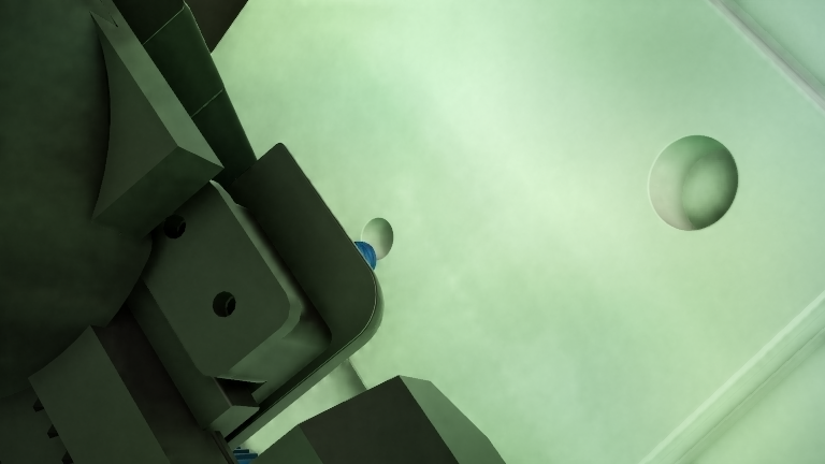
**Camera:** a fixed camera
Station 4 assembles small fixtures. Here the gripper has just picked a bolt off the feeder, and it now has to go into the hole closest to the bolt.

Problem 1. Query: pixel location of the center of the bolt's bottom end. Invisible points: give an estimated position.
(361, 260)
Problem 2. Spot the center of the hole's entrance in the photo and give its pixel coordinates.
(376, 238)
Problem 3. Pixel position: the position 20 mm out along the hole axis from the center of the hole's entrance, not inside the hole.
(312, 228)
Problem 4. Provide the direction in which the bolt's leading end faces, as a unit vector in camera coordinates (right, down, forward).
[0.54, -0.03, 0.84]
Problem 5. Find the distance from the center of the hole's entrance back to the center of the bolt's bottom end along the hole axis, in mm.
3
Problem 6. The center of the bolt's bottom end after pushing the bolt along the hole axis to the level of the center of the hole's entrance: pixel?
(369, 261)
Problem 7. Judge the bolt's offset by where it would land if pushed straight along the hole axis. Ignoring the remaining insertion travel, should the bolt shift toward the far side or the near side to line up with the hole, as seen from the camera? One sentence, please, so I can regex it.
It should shift toward the near side.
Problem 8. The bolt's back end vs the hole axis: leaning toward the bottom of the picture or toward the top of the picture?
Down
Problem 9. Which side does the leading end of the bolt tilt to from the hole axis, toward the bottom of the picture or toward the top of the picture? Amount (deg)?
7° up
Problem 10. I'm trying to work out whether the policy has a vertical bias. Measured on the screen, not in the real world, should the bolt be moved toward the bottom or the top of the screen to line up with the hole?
Top
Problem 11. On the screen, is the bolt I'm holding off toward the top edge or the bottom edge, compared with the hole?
bottom
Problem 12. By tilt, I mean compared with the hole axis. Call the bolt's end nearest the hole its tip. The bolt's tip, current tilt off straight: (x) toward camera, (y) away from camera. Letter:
y
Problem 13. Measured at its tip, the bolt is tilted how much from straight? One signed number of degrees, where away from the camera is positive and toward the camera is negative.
+7°
